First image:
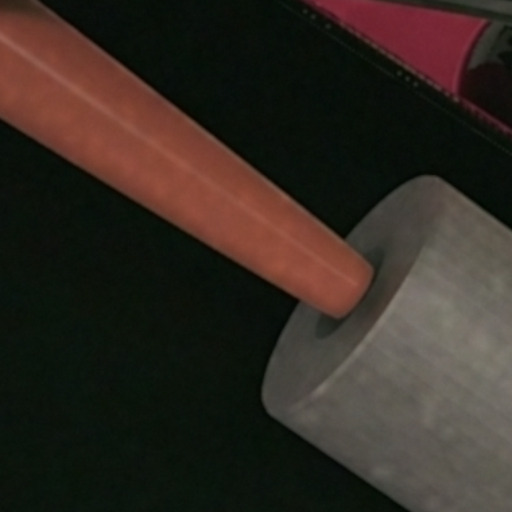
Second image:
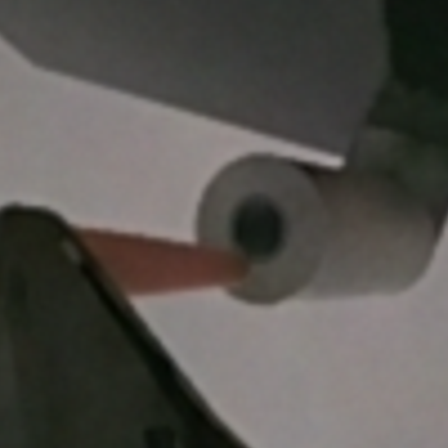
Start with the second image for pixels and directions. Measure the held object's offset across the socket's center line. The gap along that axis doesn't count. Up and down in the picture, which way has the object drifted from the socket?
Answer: Down
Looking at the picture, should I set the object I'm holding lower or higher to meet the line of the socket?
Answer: higher
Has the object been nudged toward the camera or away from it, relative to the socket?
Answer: Away from it
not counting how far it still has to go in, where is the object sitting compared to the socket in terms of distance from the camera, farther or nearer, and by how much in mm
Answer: farther, 3.5 mm
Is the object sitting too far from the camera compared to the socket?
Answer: Yes
